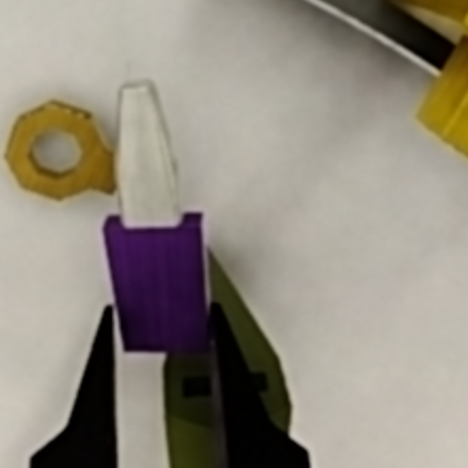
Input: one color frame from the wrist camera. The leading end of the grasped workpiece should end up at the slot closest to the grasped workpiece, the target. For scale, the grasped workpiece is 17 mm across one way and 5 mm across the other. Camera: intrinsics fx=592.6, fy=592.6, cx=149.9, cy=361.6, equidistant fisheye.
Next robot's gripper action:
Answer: Twist the grasped workpiece 8.2° counterclockwise, as seen from its back end. Move the grasped workpiece 11.3 mm right and 0.7 mm farther from the camera. Then push it straight in.

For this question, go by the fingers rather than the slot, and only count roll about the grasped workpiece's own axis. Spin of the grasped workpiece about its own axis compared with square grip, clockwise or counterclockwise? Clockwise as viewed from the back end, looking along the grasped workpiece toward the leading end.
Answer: Clockwise

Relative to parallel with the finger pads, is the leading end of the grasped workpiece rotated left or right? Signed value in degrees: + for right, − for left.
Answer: +5.8
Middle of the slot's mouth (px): (225, 384)
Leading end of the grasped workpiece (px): (167, 345)
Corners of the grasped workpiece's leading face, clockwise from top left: (127, 337), (211, 337), (210, 354), (123, 353)
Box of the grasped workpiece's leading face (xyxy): [123, 337, 211, 354]
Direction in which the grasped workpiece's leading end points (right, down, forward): [0.11, 0.75, 0.66]
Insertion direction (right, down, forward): [0.09, 0.76, 0.65]
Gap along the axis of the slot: 11.6 mm
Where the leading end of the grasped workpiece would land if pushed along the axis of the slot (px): (171, 388)
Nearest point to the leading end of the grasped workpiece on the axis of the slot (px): (224, 340)
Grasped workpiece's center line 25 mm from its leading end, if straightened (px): (157, 232)
